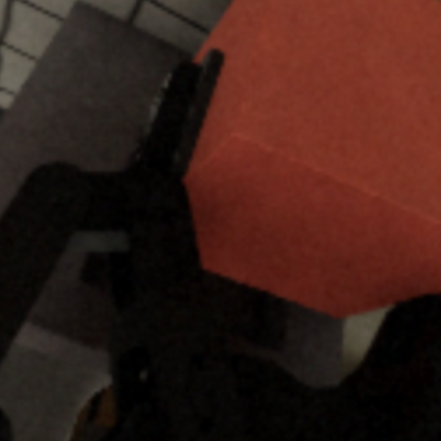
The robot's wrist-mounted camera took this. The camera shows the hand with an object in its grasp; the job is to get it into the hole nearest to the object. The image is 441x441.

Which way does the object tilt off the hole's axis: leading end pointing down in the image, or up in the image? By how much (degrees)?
Down, 1 deg

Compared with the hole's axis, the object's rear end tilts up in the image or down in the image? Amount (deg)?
Up, 1 deg

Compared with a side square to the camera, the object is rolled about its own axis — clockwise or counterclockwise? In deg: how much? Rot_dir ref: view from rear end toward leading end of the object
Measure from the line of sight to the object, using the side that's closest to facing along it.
Counterclockwise, 34 deg

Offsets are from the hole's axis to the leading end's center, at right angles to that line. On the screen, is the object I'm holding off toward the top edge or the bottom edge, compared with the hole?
top

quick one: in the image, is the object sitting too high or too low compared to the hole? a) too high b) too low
a
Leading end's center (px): [261, 178]
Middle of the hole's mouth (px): [214, 213]
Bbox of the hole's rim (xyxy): [77, 94, 313, 352]
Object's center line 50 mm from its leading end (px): [348, 106]
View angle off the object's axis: 35 deg
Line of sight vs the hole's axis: 28 deg
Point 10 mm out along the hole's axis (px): [225, 205]
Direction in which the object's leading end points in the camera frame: [-0.44, 0.50, 0.75]
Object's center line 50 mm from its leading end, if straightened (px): [347, 109]
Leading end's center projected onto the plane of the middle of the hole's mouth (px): [228, 204]
